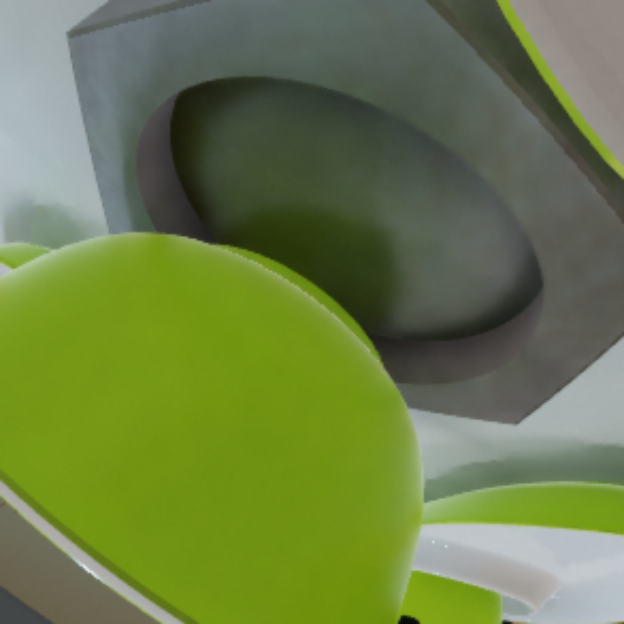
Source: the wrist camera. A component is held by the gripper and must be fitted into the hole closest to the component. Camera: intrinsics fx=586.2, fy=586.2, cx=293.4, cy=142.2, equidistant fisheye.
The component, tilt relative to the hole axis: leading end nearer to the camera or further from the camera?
further
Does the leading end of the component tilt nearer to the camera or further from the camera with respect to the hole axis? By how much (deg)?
further, 6°
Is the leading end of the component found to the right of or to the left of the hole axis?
left
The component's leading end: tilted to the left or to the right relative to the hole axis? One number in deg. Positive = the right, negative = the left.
6
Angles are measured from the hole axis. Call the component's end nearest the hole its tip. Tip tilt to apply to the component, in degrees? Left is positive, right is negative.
+6°
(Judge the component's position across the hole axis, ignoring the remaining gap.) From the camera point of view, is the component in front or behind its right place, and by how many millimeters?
Behind, 31 mm
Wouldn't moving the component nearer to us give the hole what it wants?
Yes
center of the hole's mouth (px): [319, 265]
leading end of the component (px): [269, 344]
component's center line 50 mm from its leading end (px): [139, 510]
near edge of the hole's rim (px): [400, 117]
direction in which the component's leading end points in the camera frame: [0.49, -0.50, 0.71]
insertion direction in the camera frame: [0.43, -0.61, 0.66]
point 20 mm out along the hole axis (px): [274, 346]
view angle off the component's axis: 61°
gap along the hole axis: 7 mm
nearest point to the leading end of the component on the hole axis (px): [305, 291]
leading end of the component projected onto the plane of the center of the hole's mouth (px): [282, 322]
